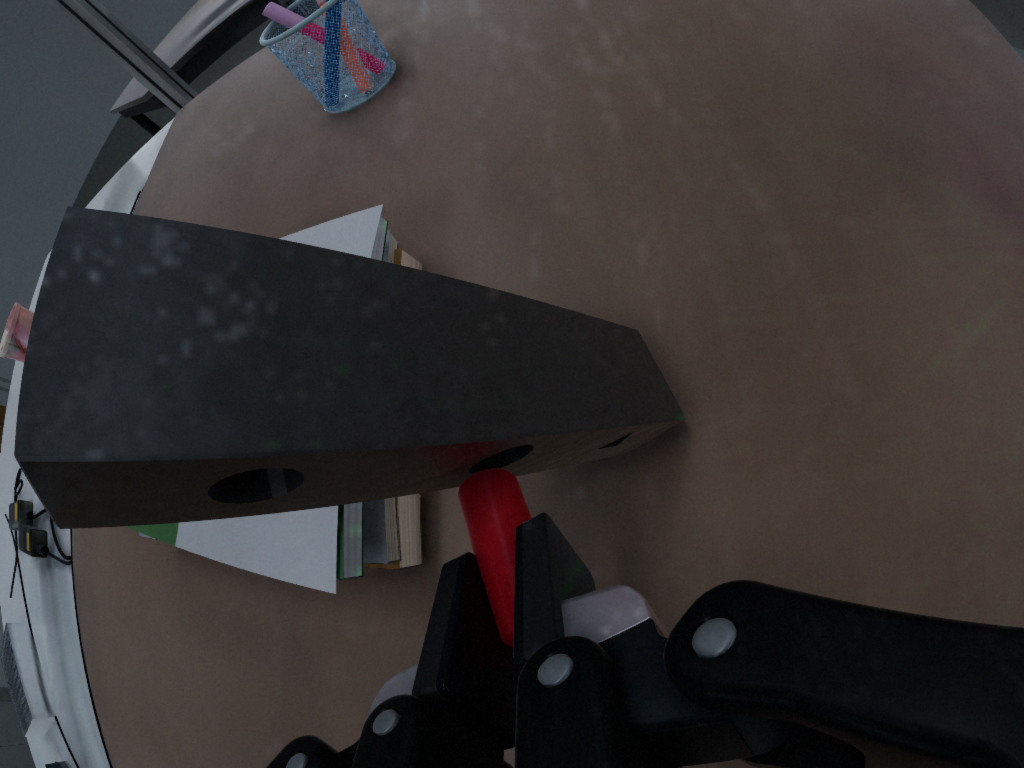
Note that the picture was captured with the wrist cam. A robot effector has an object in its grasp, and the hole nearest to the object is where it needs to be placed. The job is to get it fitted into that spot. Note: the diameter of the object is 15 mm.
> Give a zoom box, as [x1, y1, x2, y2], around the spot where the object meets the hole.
[390, 390, 610, 610]
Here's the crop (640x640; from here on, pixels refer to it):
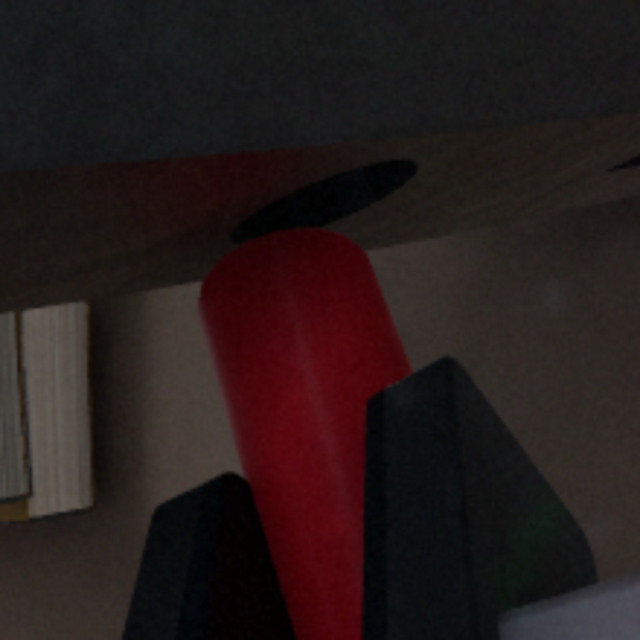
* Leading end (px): [279, 276]
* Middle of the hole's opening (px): [324, 203]
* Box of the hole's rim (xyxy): [229, 158, 418, 245]
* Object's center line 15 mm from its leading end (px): [329, 426]
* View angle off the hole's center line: 78°
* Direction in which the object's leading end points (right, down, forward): [-0.29, -0.64, 0.71]
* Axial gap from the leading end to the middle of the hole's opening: 4 mm
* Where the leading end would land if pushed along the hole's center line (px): [261, 228]

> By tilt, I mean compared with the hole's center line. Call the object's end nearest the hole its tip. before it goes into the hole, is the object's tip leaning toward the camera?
no

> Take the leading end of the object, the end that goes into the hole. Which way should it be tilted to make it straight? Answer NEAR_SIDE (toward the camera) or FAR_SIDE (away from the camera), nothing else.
NEAR_SIDE
